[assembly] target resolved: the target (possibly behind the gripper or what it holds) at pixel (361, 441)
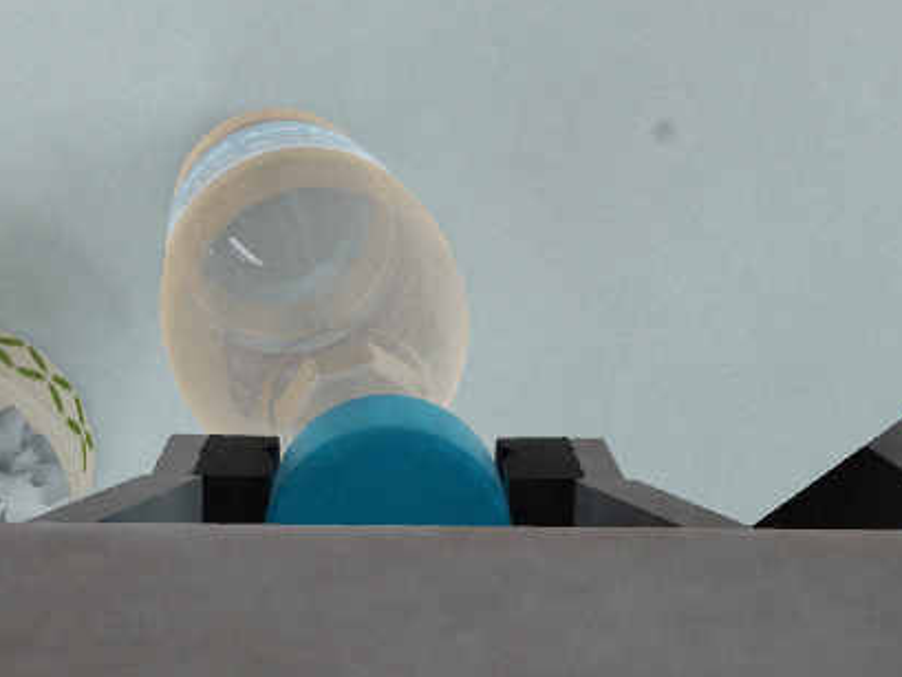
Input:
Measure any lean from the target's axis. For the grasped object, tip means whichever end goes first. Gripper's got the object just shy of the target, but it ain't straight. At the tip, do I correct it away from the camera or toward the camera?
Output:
Toward
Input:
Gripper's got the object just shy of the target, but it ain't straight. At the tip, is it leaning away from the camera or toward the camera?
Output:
Away
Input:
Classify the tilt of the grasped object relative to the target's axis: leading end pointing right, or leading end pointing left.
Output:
Right
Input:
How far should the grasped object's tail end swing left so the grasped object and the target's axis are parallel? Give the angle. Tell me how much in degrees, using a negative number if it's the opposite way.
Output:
-7
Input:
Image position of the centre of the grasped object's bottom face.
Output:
(386, 502)
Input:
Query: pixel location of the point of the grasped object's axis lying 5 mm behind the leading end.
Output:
(387, 517)
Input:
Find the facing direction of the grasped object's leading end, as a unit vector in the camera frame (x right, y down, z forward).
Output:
[-0.01, -0.12, 0.99]
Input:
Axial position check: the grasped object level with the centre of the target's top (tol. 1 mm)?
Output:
No
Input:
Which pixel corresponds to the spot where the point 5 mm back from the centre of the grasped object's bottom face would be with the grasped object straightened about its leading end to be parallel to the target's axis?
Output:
(392, 518)
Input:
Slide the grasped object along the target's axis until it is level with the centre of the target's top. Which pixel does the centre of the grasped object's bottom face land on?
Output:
(364, 441)
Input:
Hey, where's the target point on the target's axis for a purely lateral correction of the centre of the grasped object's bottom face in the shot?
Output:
(383, 502)
